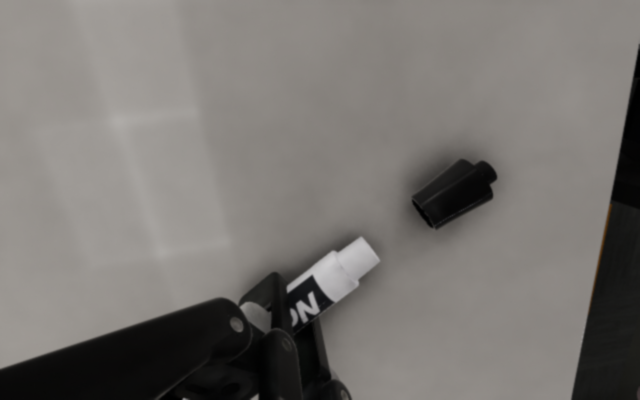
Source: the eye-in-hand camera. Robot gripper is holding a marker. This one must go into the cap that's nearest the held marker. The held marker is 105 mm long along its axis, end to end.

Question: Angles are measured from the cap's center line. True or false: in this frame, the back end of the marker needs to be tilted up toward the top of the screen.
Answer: True
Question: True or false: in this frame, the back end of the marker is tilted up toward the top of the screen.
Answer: False
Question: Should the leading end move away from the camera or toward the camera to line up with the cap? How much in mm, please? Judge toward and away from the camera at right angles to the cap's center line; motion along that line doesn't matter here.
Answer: Hard to tell from this view: somewhere between 7 mm toward and 4 mm away. I'd look again from closer, or from another side.
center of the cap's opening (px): (422, 213)
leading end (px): (370, 248)
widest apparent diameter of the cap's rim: 36 px
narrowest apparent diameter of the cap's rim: 5 px
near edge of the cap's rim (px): (424, 212)
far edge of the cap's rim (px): (420, 215)
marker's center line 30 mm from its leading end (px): (311, 294)
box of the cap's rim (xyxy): [411, 199, 433, 228]
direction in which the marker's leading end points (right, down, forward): [0.78, -0.62, -0.11]
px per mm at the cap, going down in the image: 2.7
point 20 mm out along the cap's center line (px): (377, 243)
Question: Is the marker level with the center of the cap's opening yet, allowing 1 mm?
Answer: no
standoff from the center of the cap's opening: 24 mm
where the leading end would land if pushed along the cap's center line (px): (421, 214)
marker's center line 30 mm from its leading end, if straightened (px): (308, 290)
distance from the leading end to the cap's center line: 3 mm
